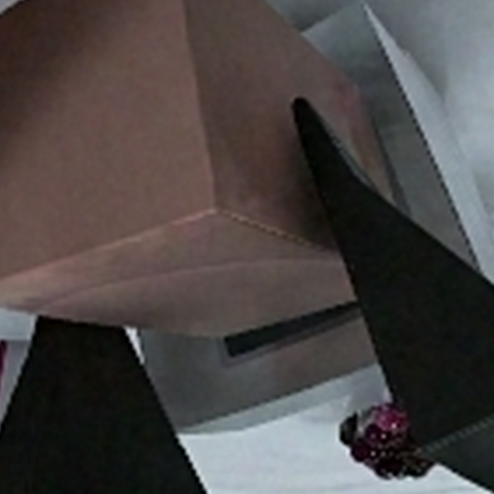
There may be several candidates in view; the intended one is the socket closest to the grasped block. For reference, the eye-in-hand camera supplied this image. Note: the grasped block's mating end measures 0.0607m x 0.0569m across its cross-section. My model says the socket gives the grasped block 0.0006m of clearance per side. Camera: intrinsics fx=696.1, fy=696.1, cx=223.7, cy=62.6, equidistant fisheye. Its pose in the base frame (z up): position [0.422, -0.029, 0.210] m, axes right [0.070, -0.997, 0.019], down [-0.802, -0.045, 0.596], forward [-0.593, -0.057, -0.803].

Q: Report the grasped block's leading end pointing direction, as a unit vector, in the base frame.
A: [-0.72, -0.57, -0.39]

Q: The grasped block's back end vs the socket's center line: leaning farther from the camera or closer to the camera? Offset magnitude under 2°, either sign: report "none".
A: none

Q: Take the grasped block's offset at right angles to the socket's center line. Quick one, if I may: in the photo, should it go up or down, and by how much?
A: Down, 2.9 mm

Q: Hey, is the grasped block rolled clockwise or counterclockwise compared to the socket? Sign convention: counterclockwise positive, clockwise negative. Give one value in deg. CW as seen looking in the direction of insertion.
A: -6

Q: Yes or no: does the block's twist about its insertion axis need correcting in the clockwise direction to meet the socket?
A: No

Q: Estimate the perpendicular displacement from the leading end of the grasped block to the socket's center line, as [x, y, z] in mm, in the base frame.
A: [-1.8, 0.8, 2.2]

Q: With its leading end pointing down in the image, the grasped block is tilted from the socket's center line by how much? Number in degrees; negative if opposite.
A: -1
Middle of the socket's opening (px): (293, 229)
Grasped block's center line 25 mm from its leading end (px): (250, 199)
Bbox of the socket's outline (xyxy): [186, 97, 425, 359]
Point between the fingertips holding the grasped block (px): (188, 192)
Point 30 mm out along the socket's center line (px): (240, 205)
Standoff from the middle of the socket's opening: 0.25 cm
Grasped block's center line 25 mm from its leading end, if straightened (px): (249, 197)
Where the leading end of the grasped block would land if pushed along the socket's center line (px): (296, 219)
